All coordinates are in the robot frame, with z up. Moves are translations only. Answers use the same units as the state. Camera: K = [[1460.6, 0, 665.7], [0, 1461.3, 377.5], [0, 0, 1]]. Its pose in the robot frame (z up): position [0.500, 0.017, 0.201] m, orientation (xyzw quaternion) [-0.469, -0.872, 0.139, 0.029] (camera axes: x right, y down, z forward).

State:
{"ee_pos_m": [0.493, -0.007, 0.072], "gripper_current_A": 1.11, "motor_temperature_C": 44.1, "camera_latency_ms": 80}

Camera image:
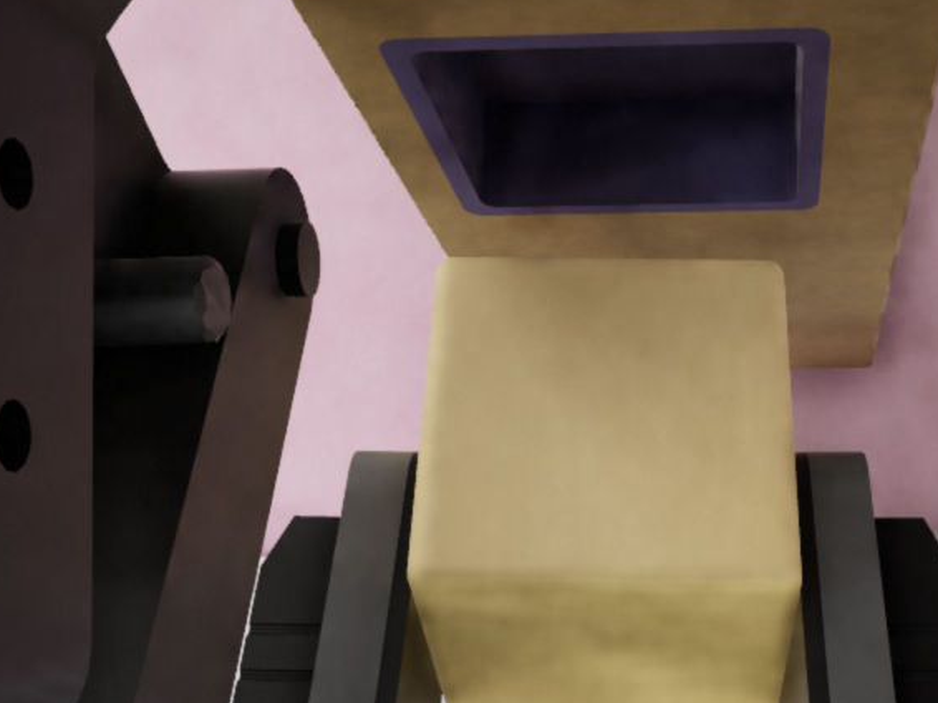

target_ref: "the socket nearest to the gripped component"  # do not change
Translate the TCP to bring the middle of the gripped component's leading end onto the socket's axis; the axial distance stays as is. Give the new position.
[0.492, -0.005, 0.087]
